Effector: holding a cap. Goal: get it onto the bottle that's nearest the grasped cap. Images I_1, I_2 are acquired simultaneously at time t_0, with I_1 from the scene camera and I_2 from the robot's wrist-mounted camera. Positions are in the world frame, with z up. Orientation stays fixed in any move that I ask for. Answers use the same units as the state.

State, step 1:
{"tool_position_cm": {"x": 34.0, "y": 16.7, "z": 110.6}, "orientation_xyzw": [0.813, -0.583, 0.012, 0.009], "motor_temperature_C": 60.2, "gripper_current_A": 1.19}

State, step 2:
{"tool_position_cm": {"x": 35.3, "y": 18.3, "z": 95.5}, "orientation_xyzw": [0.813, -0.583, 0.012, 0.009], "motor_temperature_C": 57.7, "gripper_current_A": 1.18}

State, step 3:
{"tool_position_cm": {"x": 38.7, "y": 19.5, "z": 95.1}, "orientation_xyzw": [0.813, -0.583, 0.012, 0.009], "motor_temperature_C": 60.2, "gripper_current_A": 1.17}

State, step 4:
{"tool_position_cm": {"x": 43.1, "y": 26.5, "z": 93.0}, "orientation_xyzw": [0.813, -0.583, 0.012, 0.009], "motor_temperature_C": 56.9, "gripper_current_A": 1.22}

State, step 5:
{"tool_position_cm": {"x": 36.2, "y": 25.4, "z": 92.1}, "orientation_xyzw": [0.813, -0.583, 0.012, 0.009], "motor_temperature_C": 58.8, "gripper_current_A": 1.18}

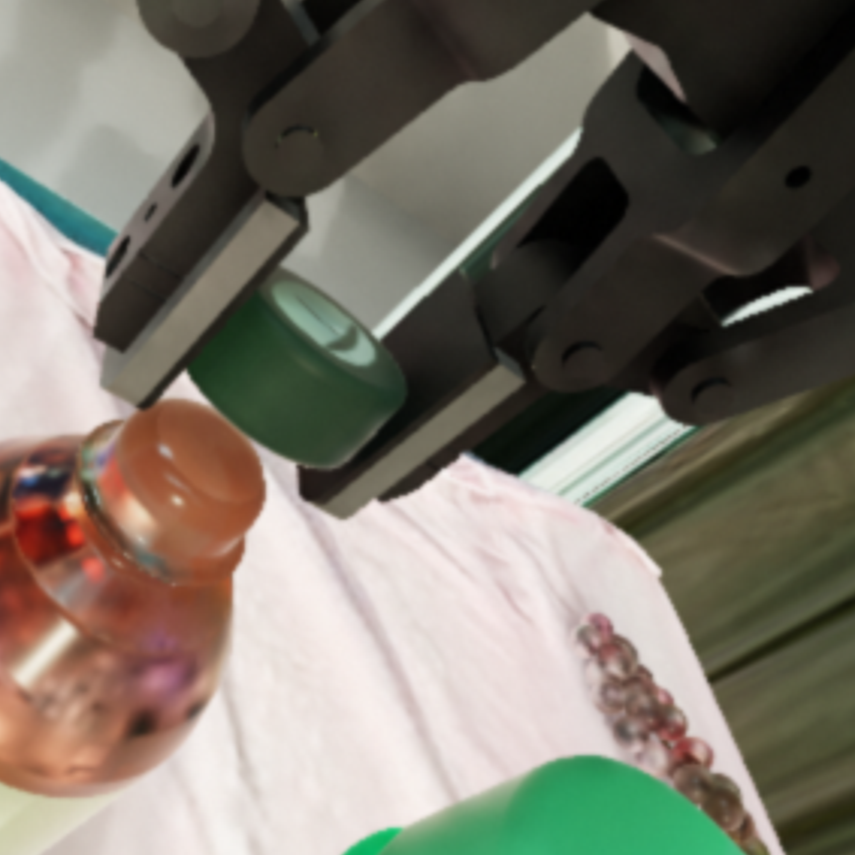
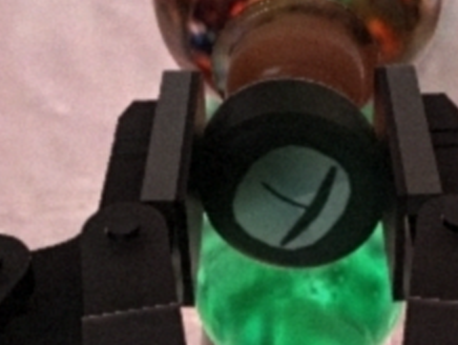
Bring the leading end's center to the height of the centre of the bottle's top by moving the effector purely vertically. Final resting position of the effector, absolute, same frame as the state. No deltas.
{"x": 36.2, "y": 25.4, "z": 91.0}
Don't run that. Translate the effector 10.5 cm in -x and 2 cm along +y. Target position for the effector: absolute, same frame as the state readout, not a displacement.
{"x": 25.7, "y": 27.4, "z": 92.1}
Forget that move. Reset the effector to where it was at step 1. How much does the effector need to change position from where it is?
{"x": -2.2, "y": -8.7, "z": 18.5}
